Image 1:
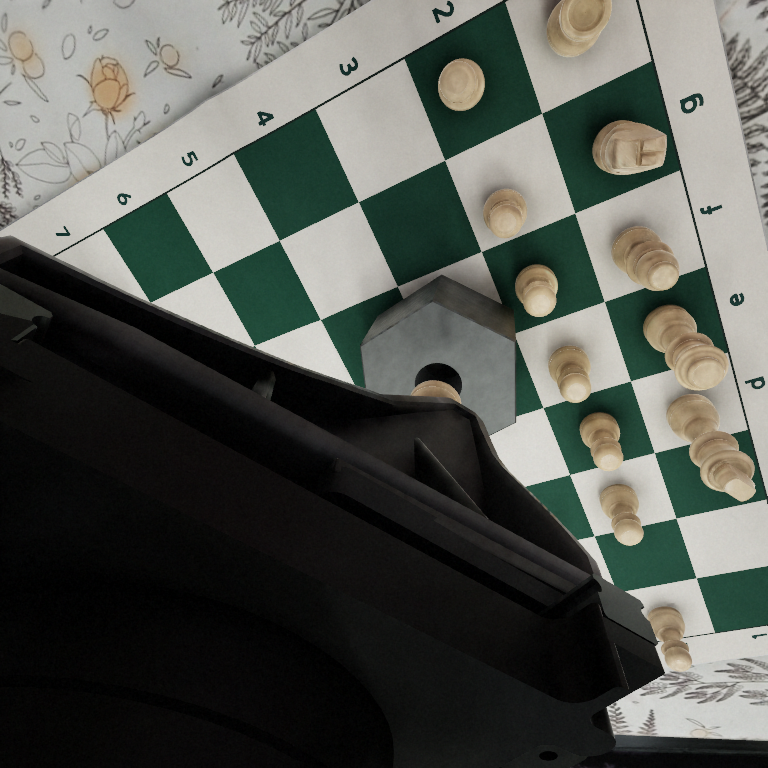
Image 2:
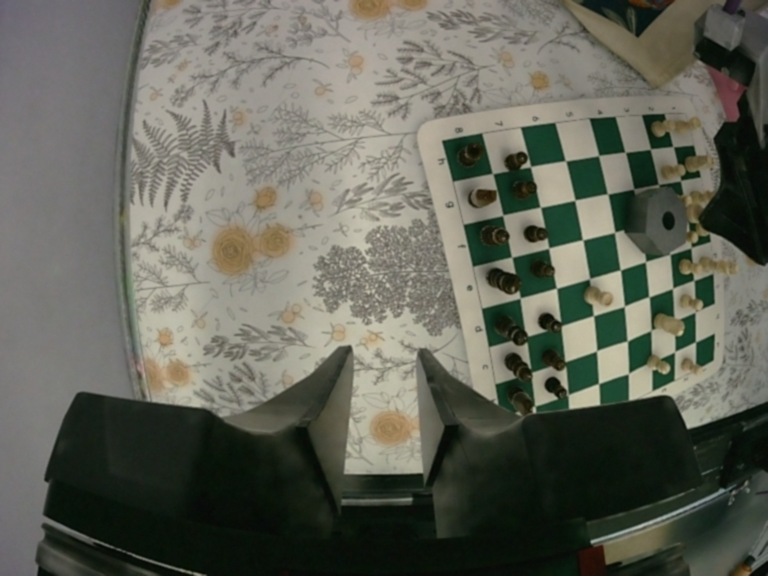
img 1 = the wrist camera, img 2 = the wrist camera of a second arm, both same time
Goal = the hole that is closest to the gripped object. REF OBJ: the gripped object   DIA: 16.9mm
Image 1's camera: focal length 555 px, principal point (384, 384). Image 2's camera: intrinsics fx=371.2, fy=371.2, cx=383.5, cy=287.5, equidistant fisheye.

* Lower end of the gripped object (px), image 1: (435, 403)
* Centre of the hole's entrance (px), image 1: (438, 384)
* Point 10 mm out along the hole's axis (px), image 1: (435, 396)
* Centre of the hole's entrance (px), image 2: (668, 220)
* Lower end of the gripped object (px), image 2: (692, 213)
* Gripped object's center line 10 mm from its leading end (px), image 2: (699, 213)
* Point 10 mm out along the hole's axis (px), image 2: (675, 220)
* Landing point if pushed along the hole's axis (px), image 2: (670, 213)
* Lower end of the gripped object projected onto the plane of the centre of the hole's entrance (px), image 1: (443, 366)
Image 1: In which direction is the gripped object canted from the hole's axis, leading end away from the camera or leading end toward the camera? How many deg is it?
Toward, 1 deg
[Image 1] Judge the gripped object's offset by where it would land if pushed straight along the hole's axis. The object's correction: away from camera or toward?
Away from the camera.
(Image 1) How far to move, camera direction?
7.6 mm away from the camera.
